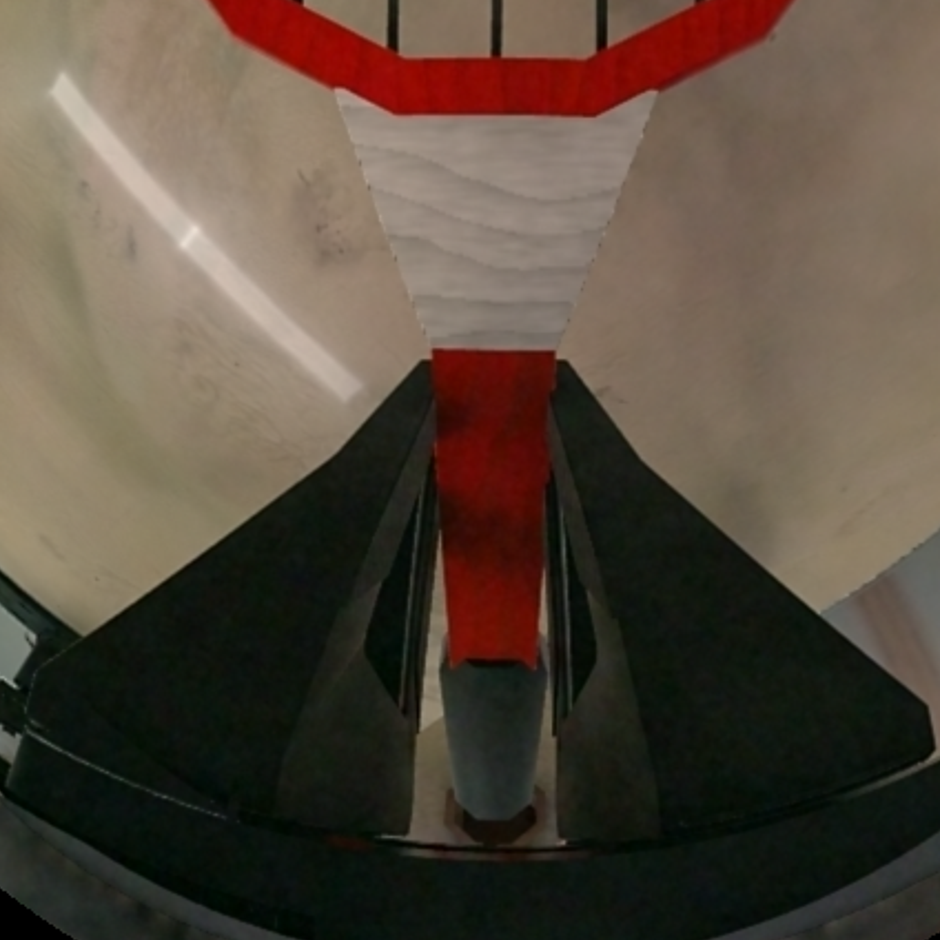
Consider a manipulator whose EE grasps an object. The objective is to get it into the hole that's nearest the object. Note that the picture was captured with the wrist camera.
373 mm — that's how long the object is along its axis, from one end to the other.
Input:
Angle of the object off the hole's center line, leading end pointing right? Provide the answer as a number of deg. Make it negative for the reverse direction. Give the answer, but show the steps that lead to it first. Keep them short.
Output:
Leading end at (493, 789)
50 mm back along its center line: (493, 725)
If it were straight, that would be at (481, 747)
The difference has a component of 11.6 px right
At about 3.86 px/mm, that's 11.6 / 3.86 = 3.0 mm
Its rear end leans asin(3.0 / 50) = 3° that way, so its leading end points left
Final answer: -3
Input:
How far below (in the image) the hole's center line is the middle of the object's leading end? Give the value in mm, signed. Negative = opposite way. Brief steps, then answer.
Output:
Leading end at (493, 789), hole at (495, 809)
Gap along the axis ≈ 5.5 mm
Pushed straight in, it lands at (494, 793)
Its miss has a component of 16.5 px up in the image
Scale that way ≈ 2.53 px/mm
Offset = 16.5 / 2.53 = 6.5 mm
Final answer: -6.5
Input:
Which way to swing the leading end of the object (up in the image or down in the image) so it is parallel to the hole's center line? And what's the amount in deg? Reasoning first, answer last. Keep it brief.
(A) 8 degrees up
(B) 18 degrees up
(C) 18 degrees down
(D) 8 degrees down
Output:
Leading end at (493, 789)
50 mm back along its center line: (493, 725)
If it were straight, that would be at (481, 747)
The difference has a component of 22.3 px up in the image
At about 3.19 px/mm, that's 22.3 / 3.19 = 7.0 mm
Its rear end leans asin(7.0 / 50) = 8° that way, so its leading end points down in the image
Final answer: A
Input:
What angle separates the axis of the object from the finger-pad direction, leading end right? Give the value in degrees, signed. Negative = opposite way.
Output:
0
